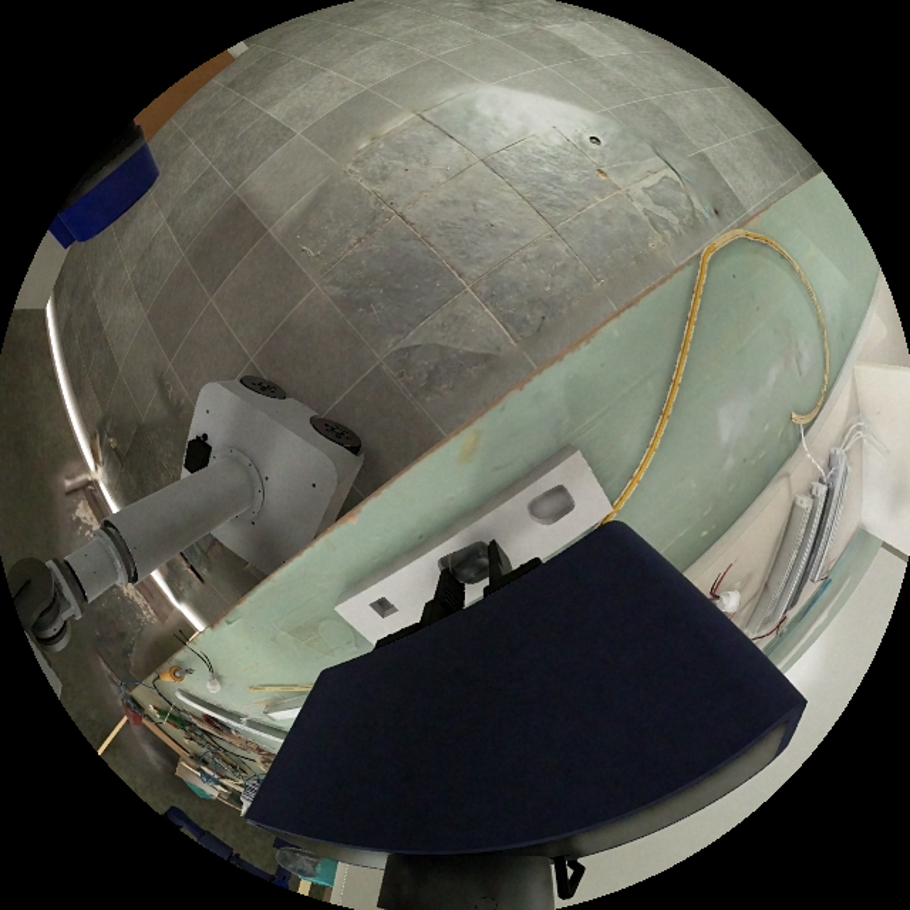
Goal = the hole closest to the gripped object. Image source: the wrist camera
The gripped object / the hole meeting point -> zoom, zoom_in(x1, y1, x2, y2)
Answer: zoom_in(390, 470, 540, 620)
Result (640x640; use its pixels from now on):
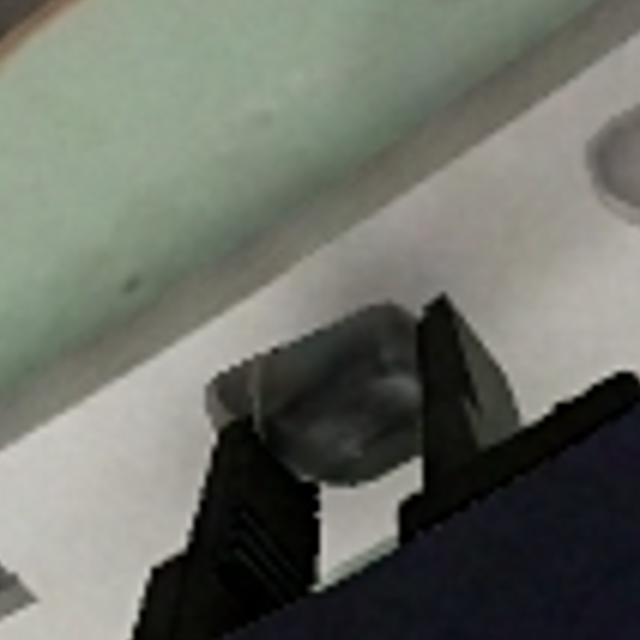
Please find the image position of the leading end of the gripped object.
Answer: (347, 368)
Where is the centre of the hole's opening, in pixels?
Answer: (300, 403)
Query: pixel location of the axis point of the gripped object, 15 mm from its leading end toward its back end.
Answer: (359, 435)
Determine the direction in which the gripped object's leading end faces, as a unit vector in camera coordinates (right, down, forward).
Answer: [-0.07, -0.34, 0.94]
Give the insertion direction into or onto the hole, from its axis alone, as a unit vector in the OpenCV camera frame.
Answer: [0.03, -0.24, 0.97]
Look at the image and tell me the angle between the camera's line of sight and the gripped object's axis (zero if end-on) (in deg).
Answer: 39°
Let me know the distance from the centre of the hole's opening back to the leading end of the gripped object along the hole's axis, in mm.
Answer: 7.6 mm
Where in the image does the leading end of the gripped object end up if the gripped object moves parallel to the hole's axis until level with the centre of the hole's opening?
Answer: (346, 341)
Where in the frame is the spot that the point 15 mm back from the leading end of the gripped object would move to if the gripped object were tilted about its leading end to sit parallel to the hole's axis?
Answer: (349, 426)
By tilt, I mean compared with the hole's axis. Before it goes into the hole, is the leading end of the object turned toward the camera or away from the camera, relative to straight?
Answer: toward
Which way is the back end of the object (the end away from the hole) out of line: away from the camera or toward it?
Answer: Away from the camera
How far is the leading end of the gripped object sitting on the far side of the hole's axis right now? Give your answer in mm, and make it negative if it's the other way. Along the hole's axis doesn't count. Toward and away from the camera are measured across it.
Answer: -11.0
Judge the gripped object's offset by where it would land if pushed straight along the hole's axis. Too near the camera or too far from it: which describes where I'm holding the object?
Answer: Too near the camera.
